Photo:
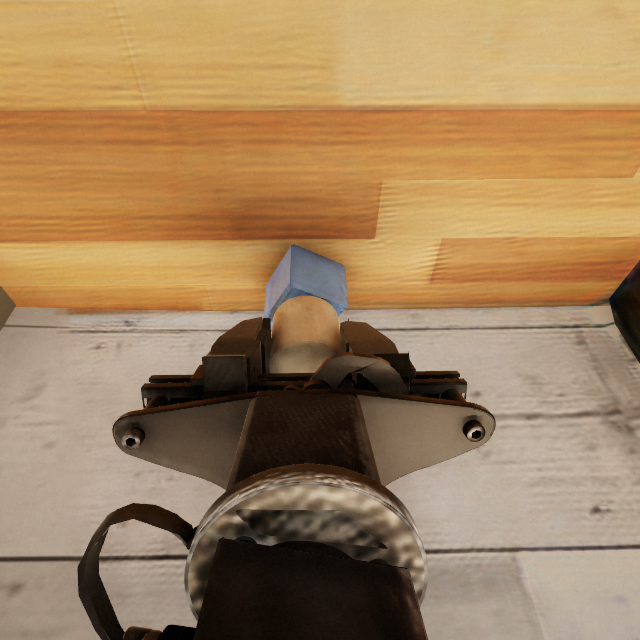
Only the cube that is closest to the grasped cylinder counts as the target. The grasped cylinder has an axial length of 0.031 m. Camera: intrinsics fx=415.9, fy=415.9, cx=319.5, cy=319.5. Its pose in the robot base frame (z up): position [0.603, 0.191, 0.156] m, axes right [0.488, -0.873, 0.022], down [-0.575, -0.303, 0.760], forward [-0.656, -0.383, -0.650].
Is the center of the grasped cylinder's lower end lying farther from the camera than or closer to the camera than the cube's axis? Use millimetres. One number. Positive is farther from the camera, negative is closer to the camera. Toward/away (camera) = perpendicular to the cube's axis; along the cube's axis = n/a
-4.8
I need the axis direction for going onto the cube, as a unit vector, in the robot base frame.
[0.00, 0.00, -1.00]
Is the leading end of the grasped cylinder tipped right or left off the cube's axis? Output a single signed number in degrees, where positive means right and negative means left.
0
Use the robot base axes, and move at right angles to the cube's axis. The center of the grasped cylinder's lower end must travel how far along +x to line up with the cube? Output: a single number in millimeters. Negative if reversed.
-4.4
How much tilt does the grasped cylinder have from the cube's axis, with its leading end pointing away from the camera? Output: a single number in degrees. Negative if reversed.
12
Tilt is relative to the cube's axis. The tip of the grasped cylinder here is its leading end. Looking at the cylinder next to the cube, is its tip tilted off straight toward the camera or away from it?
Its tip is tilted off away from the camera.
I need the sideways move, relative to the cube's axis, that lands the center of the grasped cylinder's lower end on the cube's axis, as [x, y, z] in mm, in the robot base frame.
[-4.4, -2.0, 0.0]
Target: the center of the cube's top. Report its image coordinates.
(305, 316)
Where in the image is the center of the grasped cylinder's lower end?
(305, 321)
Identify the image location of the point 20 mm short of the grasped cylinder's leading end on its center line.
(306, 351)
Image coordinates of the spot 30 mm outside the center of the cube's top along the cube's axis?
(305, 370)
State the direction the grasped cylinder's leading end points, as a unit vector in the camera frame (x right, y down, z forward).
[-0.03, -0.61, 0.79]
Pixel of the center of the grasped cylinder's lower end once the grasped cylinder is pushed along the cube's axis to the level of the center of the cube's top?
(305, 309)
